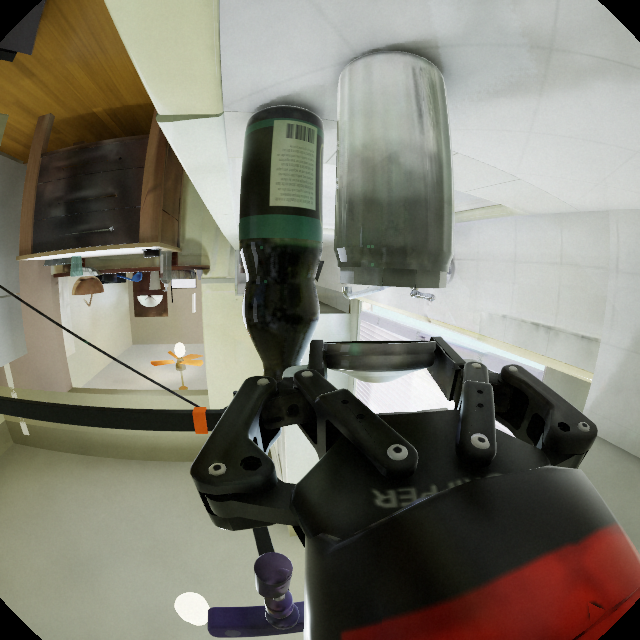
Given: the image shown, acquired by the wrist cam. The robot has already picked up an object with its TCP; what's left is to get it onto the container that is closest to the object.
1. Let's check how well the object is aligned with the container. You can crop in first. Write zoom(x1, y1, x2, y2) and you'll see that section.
zoom(260, 200, 530, 470)
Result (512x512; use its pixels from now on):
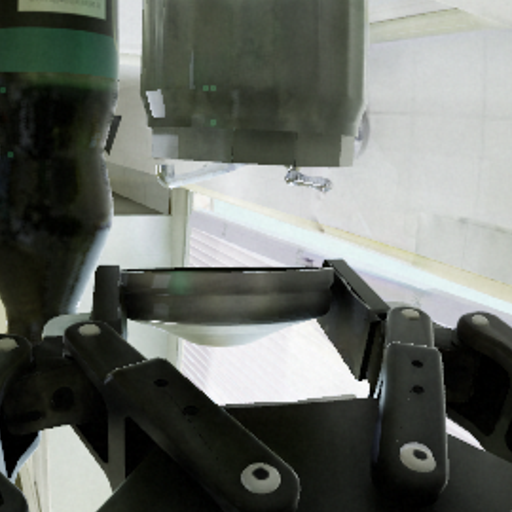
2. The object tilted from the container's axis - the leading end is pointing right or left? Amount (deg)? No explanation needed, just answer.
Left, 5 deg
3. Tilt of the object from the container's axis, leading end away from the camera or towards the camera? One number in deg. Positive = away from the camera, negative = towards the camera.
13
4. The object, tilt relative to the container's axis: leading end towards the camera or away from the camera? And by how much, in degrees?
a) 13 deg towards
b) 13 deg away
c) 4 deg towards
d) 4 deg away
b
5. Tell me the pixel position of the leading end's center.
[222, 269]
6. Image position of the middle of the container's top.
[251, 160]
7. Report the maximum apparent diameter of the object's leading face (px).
220 px
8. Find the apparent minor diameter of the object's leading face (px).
6 px
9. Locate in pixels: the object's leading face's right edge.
[332, 267]
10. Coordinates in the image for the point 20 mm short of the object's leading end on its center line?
[222, 333]
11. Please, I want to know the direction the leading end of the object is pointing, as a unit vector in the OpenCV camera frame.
[-0.01, -1.00, 0.05]
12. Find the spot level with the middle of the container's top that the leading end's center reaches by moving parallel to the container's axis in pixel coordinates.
[229, 160]
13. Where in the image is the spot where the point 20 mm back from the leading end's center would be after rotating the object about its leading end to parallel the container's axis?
[217, 330]
